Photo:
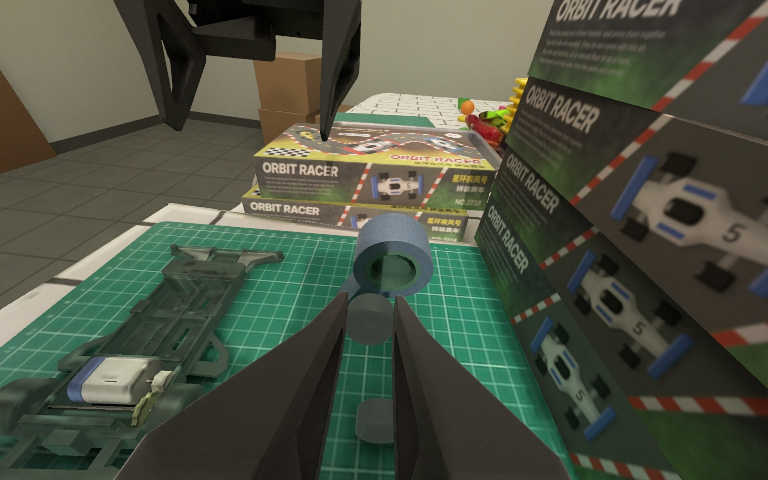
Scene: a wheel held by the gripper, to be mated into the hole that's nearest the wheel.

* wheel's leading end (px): (371, 310)

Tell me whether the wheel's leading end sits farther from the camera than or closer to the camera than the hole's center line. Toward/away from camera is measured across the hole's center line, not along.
farther

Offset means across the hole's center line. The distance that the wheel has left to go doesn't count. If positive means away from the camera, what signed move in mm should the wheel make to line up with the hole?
-2.1 mm
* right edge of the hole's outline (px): (416, 272)
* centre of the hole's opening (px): (393, 272)

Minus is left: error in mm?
-10.3 mm

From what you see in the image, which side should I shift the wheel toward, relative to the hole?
The right
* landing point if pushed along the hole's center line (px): (373, 274)
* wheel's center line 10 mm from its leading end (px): (369, 326)

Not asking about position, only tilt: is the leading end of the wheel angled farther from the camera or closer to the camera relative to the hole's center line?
farther
